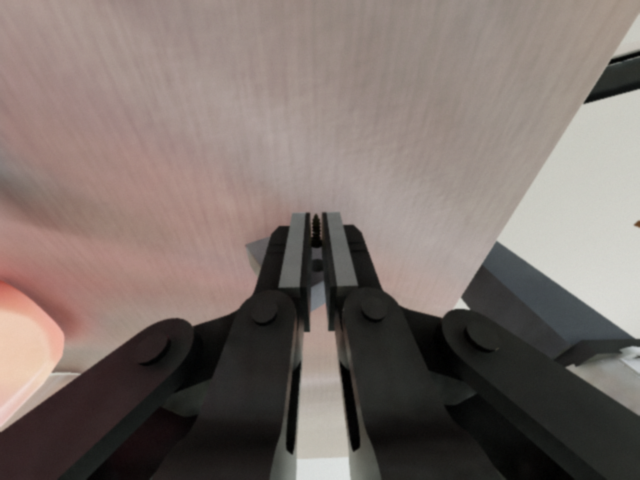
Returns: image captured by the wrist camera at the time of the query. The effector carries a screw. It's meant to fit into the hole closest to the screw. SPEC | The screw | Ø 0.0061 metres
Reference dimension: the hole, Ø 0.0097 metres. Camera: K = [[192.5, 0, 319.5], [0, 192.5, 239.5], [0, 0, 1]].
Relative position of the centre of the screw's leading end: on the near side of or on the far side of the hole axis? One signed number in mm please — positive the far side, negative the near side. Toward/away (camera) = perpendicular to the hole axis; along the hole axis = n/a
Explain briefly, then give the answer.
Leading end at (316, 245), hole at (317, 265)
Gap along the axis ≈ 15.9 mm
Pushed straight in, it lands at (316, 272)
Its miss has a component of 7.6 px to the near side
Scale that way ≈ 1.4 px/mm
Offset = 7.6 / 1.4 = 5.4 mm
=> -5.4
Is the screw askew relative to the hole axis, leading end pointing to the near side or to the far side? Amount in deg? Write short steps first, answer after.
Leading end at (316, 245)
10 mm back along its center line: (316, 224)
If it were straight, that would be at (316, 225)
The difference has a component of 0.7 px to the far side
At about 1.22 px/mm, that's 0.7 / 1.22 = 0.6 mm
Its tail end leans asin(0.6 / 10) = 3° that way, so its leading end points to the near side
=> near side, 3 degrees
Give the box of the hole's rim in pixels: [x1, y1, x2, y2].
[307, 258, 327, 272]
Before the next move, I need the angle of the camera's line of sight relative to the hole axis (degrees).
49 degrees
